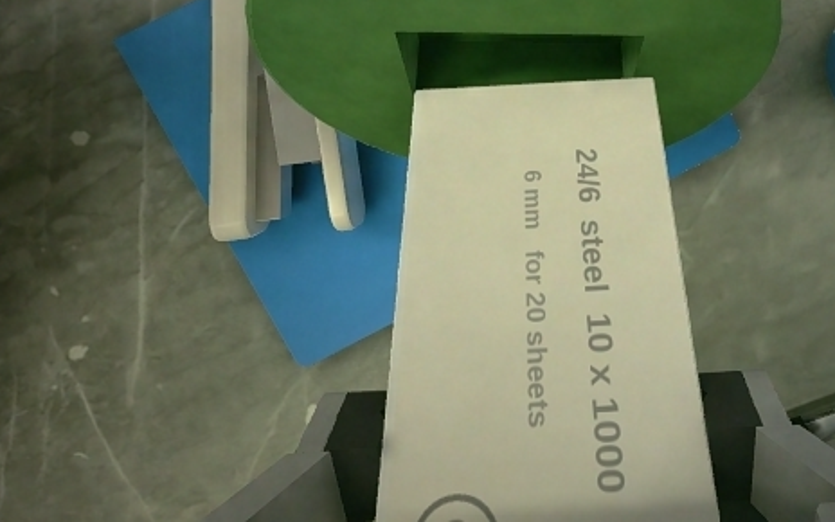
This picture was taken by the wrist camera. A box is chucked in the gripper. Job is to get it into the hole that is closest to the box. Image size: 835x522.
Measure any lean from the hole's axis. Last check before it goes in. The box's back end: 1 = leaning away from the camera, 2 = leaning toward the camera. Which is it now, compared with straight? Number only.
2

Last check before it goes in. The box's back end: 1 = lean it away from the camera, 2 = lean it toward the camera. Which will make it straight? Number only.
1

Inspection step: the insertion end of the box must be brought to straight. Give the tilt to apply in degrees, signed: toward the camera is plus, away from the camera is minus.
6°

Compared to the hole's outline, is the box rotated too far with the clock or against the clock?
against

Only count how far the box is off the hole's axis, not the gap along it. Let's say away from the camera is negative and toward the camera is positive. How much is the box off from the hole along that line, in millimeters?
-6.7 mm

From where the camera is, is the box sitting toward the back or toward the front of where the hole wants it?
back

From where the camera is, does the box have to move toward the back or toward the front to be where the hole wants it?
front

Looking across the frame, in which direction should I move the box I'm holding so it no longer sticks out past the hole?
To the left.
